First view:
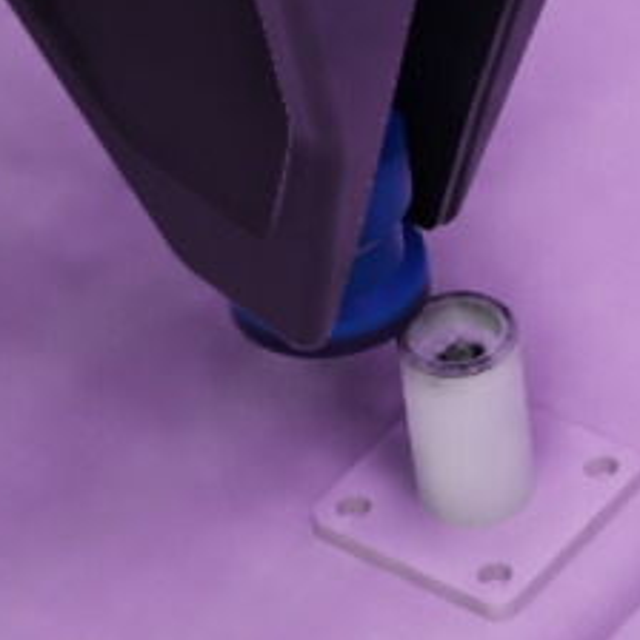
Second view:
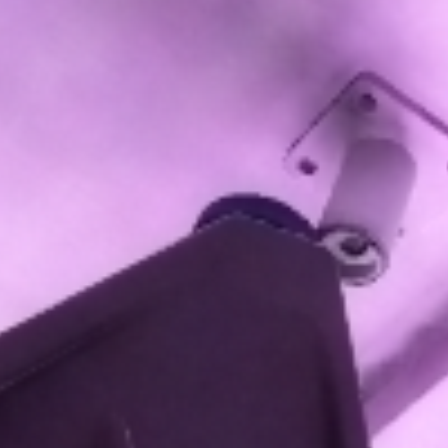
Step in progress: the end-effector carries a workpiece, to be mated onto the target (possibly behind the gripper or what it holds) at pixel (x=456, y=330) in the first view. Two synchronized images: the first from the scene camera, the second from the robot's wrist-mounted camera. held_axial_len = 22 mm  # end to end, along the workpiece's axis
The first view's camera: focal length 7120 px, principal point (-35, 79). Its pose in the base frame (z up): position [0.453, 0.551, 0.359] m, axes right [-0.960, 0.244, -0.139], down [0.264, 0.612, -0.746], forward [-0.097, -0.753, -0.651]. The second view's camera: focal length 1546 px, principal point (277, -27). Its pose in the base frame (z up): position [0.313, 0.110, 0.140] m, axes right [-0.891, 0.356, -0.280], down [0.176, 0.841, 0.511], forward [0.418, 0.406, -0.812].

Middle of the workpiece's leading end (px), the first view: (329, 295)
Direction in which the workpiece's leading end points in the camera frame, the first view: [0.14, 0.76, 0.63]
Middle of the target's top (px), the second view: (348, 257)
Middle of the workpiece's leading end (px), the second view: (261, 245)
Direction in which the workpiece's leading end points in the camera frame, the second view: [0.28, -0.49, 0.82]
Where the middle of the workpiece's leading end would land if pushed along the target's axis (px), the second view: (267, 231)
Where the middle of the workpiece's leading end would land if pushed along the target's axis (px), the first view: (333, 318)

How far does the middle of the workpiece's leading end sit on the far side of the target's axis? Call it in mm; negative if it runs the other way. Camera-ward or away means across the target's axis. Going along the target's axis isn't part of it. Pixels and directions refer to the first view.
2.8

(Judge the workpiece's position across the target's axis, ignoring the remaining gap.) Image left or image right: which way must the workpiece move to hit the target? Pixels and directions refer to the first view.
Image right

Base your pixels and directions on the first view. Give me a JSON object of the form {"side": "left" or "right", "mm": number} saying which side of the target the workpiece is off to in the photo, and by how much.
{"side": "left", "mm": 8.3}

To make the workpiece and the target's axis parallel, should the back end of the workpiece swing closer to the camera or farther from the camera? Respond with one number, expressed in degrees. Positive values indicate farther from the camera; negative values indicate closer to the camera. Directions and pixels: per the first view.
-1
